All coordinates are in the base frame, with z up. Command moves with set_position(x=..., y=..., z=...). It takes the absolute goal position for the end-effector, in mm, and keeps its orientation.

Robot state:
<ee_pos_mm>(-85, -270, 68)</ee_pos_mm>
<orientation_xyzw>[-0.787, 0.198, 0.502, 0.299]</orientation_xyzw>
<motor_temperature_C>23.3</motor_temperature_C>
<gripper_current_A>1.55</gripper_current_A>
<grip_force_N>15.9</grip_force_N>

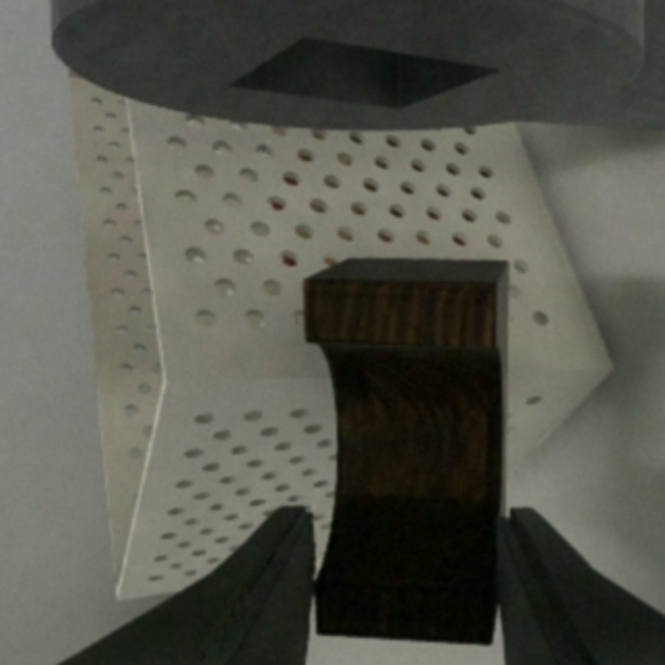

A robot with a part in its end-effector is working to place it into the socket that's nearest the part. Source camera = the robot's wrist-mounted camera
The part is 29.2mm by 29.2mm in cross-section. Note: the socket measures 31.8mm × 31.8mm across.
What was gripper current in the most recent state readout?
1.55 A
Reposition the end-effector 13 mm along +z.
set_position(x=-85, y=-270, z=81)
